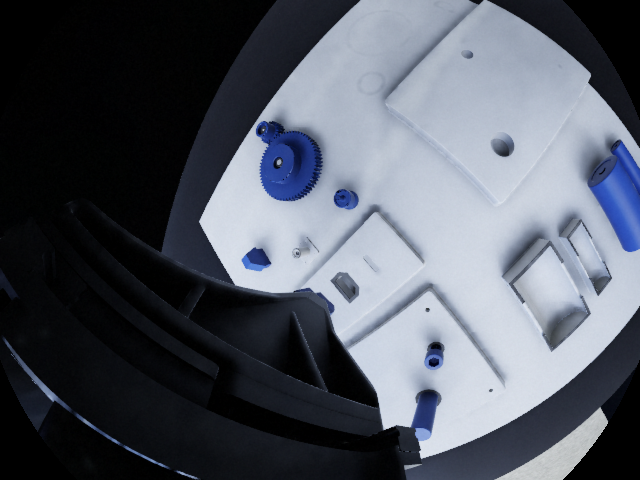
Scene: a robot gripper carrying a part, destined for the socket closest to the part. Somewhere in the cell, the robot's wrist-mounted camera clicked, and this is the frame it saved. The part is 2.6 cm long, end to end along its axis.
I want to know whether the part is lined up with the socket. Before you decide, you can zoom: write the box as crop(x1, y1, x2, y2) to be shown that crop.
crop(300, 240, 400, 340)
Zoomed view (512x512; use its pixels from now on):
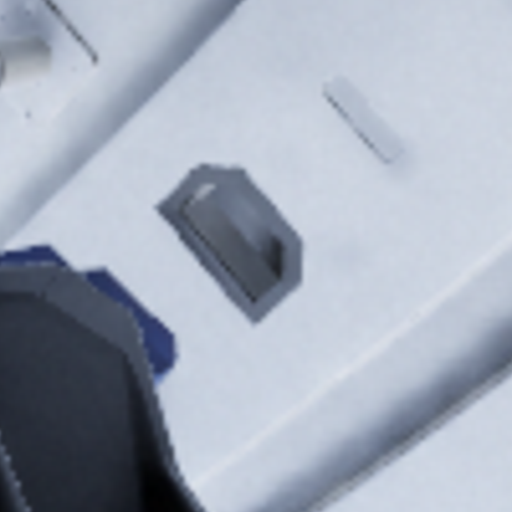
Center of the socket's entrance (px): (235, 236)
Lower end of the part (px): (121, 324)
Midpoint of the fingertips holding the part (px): (40, 332)
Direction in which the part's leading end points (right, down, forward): [0.47, 0.06, 0.88]
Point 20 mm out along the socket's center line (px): (175, 273)
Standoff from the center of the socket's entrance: 35.6 mm
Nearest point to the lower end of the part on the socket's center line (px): (119, 306)
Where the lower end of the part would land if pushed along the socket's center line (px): (237, 251)

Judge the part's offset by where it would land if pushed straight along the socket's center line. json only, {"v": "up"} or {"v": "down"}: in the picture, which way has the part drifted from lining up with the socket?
{"v": "down"}

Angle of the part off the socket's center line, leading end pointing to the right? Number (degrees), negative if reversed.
-1.4

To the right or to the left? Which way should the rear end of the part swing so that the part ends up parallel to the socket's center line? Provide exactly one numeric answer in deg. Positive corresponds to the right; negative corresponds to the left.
-1.4
